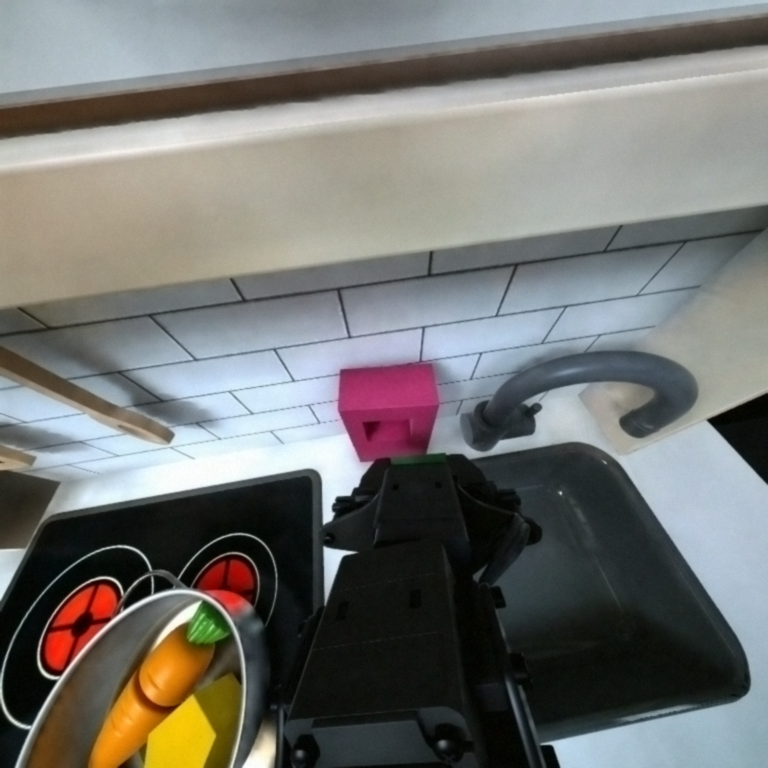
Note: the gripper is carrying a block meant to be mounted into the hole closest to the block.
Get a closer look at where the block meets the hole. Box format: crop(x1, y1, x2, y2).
crop(320, 310, 510, 500)
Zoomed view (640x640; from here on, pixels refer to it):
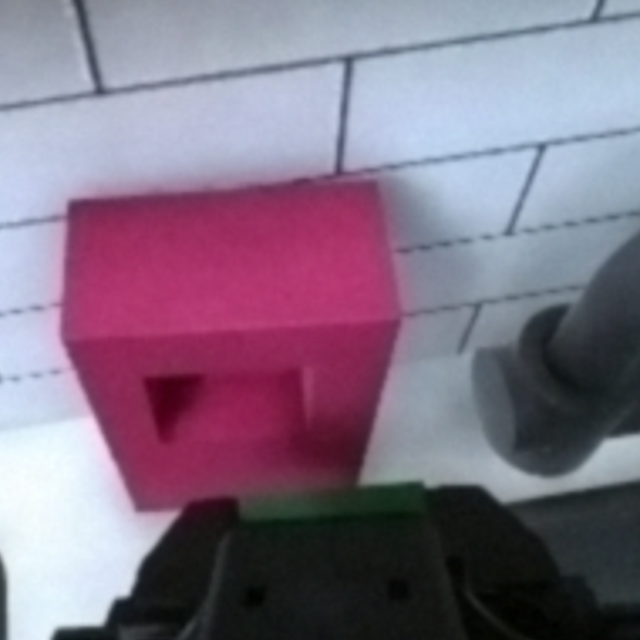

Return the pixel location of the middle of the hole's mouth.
(231, 408)

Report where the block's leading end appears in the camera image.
(331, 496)

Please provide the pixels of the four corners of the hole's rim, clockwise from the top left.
(142, 377), (314, 366), (307, 434), (161, 443)

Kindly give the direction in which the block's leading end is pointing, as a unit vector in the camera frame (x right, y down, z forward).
[-0.06, -0.93, 0.36]

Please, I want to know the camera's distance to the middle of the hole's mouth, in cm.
20.6 cm

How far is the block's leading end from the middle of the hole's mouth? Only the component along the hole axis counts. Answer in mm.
23.5 mm

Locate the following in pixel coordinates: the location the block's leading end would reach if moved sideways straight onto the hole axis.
(237, 507)

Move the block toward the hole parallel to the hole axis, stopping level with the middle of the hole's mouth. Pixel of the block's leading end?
(319, 395)

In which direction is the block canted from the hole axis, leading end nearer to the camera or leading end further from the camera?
Nearer

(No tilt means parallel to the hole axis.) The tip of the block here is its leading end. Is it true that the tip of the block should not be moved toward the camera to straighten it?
Yes

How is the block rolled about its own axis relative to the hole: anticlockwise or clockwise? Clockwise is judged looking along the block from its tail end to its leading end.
Anticlockwise

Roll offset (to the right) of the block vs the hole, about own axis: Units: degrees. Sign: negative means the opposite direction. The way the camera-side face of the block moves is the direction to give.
-6

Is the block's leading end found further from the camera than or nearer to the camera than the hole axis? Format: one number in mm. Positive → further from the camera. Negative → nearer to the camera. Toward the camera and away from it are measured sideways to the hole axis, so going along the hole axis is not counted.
-3.4

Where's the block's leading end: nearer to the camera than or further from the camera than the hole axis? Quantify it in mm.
Nearer, 3.4 mm

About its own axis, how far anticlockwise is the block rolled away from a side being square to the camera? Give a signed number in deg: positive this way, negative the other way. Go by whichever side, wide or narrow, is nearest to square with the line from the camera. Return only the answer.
1

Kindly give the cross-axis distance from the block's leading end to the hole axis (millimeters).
21.0 mm

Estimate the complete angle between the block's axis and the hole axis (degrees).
13°
